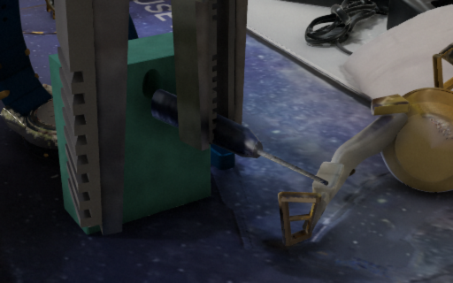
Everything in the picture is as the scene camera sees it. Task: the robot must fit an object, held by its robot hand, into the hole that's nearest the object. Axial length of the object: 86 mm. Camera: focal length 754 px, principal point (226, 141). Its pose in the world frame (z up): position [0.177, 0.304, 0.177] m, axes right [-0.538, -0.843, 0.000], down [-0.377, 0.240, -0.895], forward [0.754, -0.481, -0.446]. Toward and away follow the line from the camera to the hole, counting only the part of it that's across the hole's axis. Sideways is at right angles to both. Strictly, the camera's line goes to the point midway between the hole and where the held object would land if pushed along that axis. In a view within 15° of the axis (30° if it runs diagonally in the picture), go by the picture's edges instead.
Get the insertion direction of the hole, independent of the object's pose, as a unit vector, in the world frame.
[1.00, 0.00, 0.00]
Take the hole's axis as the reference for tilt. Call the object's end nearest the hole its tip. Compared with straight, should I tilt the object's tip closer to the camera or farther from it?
Farther from the camera.
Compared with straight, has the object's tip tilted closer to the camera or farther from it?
Closer to the camera.
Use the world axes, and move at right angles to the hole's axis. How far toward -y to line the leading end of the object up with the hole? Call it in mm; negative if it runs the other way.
1.8
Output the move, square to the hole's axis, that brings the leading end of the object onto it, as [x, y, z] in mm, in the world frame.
[0.0, -1.8, 5.0]
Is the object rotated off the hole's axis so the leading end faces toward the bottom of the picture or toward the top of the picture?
down
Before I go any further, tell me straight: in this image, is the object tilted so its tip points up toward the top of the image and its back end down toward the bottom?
No
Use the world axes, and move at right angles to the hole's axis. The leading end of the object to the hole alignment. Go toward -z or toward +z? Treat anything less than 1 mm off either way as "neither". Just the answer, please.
+z
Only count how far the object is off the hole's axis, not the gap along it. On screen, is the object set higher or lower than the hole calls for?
lower
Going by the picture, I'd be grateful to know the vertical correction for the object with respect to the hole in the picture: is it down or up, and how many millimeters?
Up, 4.9 mm
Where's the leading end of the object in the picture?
(158, 103)
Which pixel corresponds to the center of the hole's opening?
(152, 84)
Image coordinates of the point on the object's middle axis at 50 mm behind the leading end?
(248, 143)
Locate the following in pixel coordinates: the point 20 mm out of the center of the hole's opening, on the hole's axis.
(176, 101)
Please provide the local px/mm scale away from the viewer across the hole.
2.1
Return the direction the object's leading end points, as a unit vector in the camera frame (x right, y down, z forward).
[-0.70, -0.32, 0.64]
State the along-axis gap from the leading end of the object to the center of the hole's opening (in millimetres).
7.8 mm
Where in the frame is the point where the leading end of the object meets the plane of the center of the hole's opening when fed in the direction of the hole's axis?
(149, 96)
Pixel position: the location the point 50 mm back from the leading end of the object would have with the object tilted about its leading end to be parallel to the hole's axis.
(226, 152)
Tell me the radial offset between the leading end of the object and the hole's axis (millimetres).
5.3 mm
